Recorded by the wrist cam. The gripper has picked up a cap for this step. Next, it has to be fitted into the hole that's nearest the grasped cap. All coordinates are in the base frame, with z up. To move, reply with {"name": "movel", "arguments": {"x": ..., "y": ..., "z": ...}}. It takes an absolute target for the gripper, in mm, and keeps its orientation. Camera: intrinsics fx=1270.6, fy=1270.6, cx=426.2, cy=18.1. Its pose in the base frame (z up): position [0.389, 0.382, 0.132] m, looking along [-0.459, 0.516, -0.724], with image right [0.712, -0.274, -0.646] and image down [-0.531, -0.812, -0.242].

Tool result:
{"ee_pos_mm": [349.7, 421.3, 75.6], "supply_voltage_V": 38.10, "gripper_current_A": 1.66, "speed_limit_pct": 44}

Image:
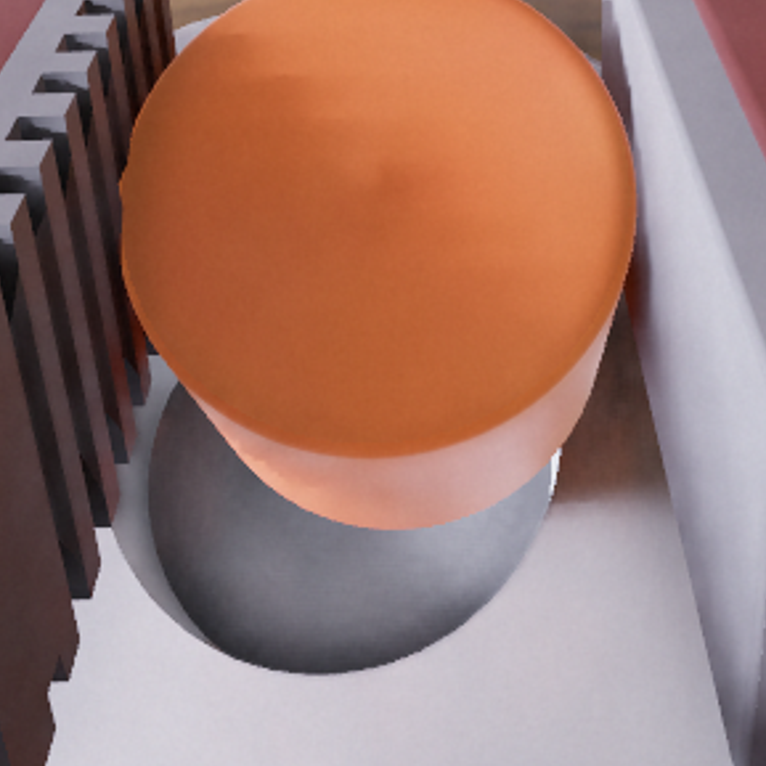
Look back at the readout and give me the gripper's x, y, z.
[349.7, 421.3, 75.6]

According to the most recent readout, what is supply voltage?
38.10 V

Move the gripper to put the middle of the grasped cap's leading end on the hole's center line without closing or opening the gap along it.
{"name": "movel", "arguments": {"x": 344.9, "y": 417.3, "z": 79.6}}
